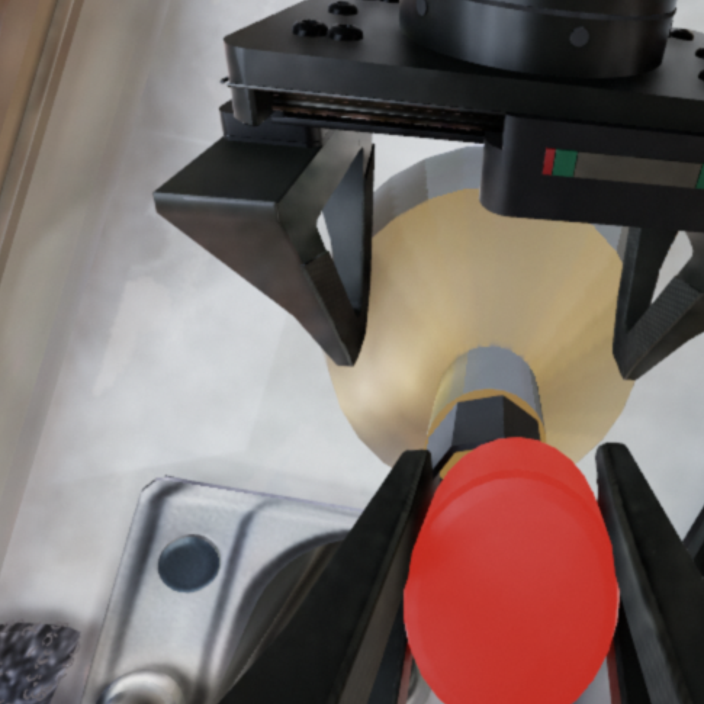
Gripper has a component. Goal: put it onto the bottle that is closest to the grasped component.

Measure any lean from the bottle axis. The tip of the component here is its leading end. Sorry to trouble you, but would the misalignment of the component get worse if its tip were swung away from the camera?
Yes
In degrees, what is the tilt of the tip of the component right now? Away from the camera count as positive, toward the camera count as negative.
+16.1°
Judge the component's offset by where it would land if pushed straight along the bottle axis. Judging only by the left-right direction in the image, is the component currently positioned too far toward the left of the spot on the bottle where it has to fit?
No
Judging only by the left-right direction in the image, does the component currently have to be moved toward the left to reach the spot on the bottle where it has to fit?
Yes
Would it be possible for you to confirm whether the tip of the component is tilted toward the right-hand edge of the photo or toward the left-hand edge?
It is tilted toward the right-hand edge.
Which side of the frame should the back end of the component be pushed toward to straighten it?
Right
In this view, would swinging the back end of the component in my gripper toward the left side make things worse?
Yes
